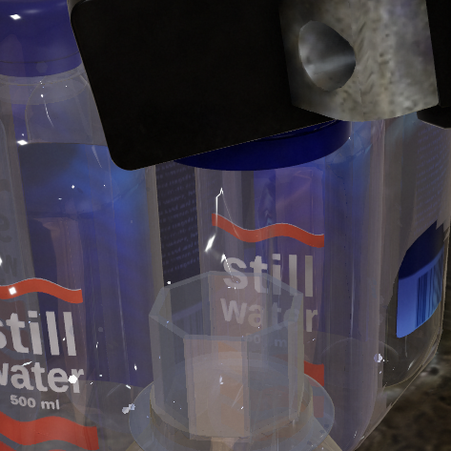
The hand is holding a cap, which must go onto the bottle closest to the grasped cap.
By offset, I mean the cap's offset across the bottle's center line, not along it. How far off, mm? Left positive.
-4 mm
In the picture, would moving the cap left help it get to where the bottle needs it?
Yes
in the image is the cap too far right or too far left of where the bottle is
too far right
